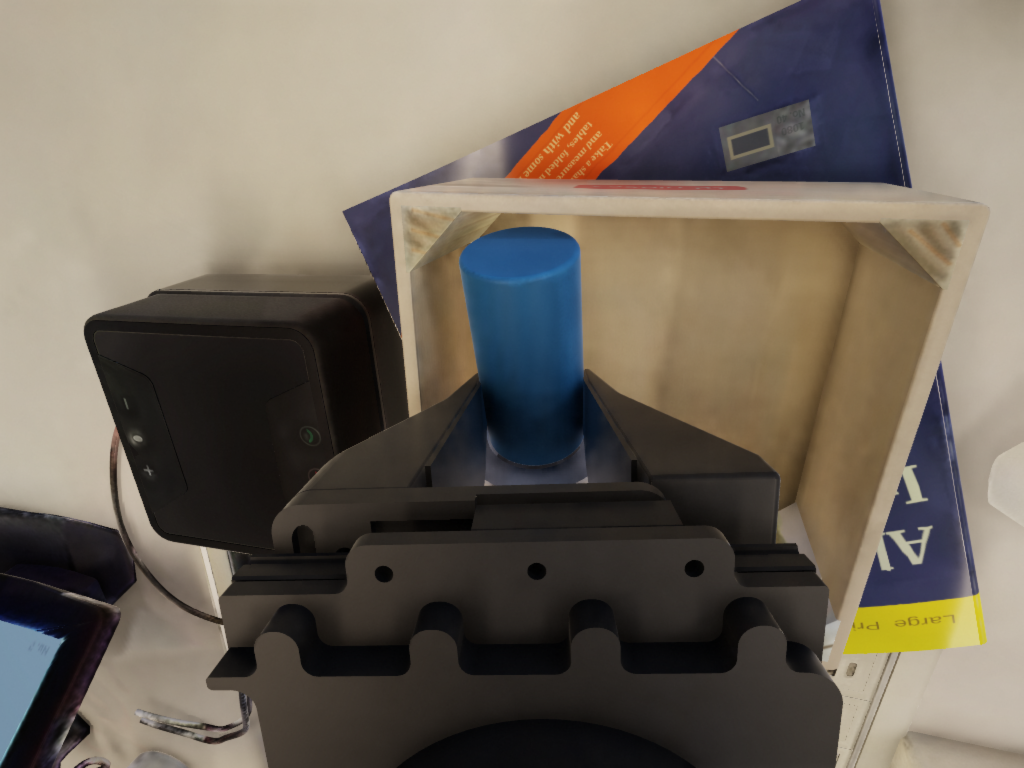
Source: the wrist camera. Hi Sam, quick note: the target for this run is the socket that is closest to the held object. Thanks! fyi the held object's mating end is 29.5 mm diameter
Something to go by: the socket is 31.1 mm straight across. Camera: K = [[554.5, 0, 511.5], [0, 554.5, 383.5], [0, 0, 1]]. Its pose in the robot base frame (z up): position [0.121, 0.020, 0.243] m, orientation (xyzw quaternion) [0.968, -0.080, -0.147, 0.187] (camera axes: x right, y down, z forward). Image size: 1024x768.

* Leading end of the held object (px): x=537, y=432
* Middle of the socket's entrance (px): x=536, y=430
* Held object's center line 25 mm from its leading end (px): x=530, y=367
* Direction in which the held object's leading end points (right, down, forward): [0.10, 0.78, 0.62]
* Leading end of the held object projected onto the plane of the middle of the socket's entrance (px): x=537, y=437
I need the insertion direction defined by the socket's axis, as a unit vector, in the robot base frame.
[-0.19, -0.92, -0.33]
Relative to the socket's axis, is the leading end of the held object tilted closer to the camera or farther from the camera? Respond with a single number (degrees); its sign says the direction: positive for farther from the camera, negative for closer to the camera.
-4
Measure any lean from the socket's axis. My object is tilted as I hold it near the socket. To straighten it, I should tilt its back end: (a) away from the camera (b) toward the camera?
b
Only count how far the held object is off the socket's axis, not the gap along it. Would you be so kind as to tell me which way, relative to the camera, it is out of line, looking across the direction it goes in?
Toward the camera
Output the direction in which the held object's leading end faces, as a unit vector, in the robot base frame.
[-0.17, -0.95, -0.27]
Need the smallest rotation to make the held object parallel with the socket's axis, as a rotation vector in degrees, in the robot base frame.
[4, 0, -1]
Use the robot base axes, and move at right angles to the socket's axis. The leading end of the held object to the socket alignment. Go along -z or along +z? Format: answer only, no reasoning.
-z
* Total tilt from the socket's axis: 4°
